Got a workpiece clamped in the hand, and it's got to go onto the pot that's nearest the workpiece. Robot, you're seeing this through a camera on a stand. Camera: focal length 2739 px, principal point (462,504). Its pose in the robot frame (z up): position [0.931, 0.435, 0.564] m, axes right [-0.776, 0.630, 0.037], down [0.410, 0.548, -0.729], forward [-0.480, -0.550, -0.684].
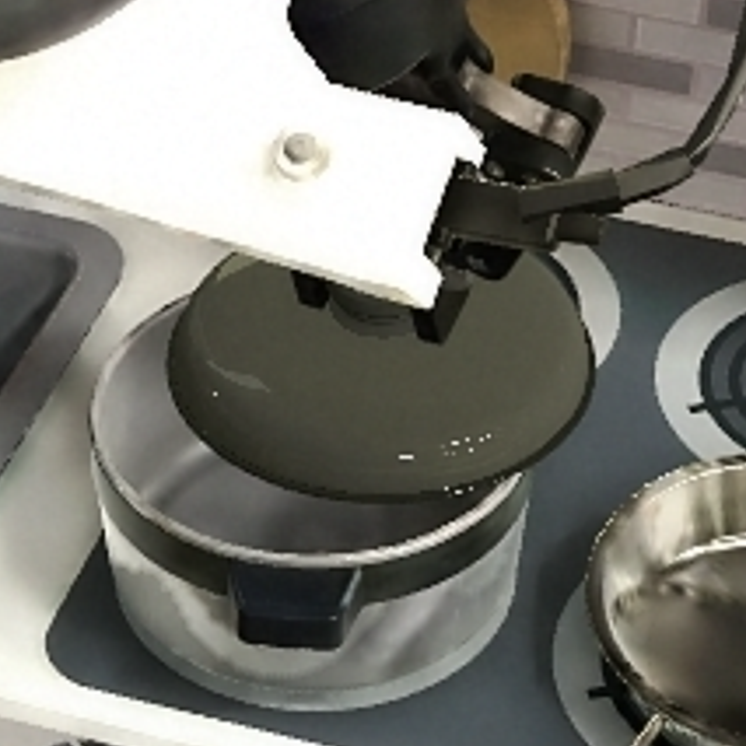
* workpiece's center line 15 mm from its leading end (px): (382,322)
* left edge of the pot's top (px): (89,402)
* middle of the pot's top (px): (314,405)
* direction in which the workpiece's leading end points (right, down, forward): [-0.03, 0.74, 0.67]

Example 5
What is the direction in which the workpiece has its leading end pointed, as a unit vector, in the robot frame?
[0.00, 0.02, -1.00]
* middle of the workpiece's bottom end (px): (381,364)

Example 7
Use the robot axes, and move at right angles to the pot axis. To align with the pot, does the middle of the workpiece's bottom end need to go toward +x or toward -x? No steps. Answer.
+x
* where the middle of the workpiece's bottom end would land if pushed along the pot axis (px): (381,369)

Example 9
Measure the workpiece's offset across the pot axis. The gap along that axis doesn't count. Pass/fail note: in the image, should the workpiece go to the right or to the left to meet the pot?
To the left

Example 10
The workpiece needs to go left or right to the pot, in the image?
Left

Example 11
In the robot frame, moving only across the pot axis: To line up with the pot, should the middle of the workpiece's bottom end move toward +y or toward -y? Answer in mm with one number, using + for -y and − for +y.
-1.1

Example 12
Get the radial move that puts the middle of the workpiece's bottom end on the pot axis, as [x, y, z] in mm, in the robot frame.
[24.5, 1.1, 0.0]

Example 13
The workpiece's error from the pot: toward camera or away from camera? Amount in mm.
Away from camera, 15.9 mm.
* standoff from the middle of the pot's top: 1.9 mm
